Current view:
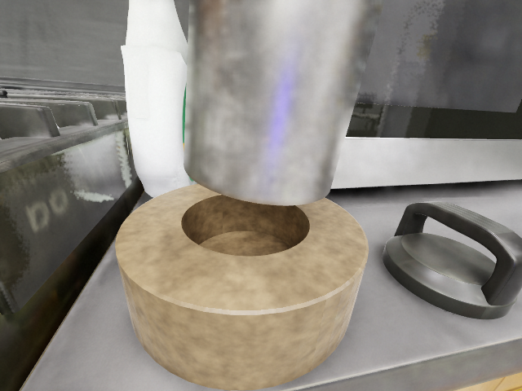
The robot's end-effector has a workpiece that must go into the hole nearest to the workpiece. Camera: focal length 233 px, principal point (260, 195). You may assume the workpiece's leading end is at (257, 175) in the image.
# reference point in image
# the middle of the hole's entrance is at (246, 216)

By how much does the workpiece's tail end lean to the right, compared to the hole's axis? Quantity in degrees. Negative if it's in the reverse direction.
6.2

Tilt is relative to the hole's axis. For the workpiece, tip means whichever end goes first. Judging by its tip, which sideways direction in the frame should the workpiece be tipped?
Right

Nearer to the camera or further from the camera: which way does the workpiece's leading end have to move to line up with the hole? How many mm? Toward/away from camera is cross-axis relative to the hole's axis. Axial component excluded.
8.8 mm further

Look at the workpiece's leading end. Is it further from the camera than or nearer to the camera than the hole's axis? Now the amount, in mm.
8.8 mm nearer

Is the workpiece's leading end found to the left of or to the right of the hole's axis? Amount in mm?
5.2 mm right

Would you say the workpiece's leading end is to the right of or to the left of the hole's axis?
right
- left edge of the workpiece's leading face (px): (186, 164)
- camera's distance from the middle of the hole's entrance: 14.4 cm
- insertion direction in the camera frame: [-0.06, 0.92, 0.39]
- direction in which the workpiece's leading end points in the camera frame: [-0.16, 0.91, 0.38]
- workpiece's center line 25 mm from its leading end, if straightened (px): (260, 126)
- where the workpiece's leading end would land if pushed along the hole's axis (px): (255, 224)
